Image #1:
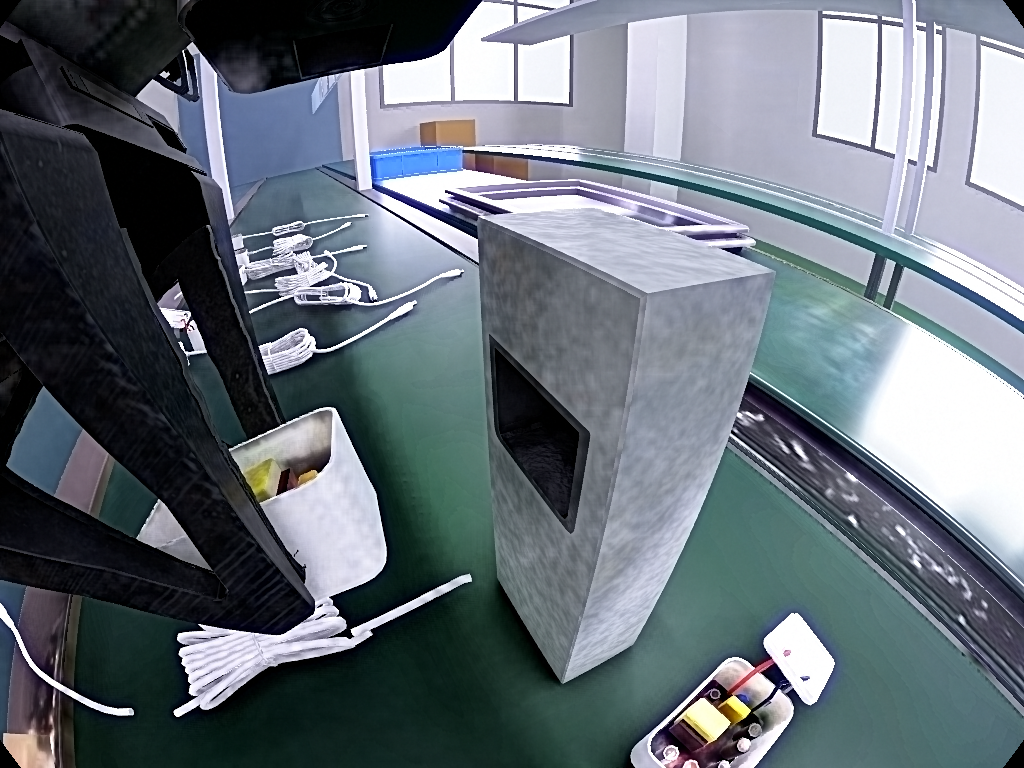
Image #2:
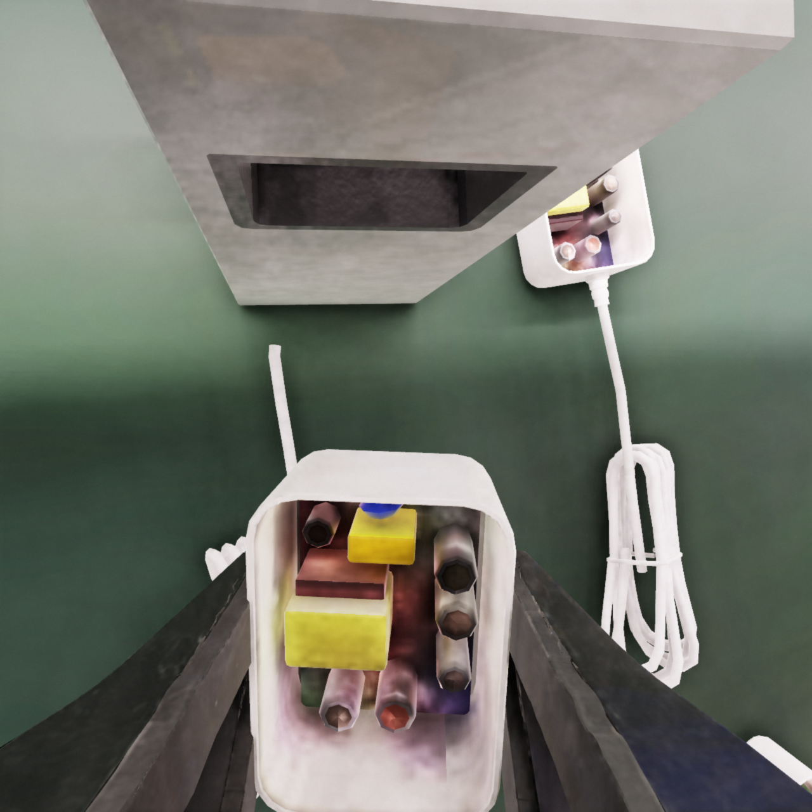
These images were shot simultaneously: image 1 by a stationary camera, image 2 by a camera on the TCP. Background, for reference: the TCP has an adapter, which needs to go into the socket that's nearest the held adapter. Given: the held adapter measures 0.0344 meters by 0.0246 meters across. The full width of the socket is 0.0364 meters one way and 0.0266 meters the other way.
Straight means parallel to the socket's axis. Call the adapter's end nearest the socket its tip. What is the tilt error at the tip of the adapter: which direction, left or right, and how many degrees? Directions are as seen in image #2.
Right, 3.5°
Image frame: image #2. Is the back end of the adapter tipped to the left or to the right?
left
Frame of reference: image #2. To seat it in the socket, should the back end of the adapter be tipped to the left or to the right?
right
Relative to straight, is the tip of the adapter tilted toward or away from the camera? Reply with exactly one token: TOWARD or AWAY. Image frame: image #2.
TOWARD
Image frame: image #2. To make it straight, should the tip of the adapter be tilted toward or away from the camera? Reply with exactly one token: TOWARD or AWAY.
AWAY
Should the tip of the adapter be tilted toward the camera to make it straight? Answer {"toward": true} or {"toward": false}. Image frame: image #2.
{"toward": false}
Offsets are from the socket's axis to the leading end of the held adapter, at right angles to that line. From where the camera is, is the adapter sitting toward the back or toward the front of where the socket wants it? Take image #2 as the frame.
front
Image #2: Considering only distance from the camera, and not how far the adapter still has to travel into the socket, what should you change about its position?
Move it farther from the camera
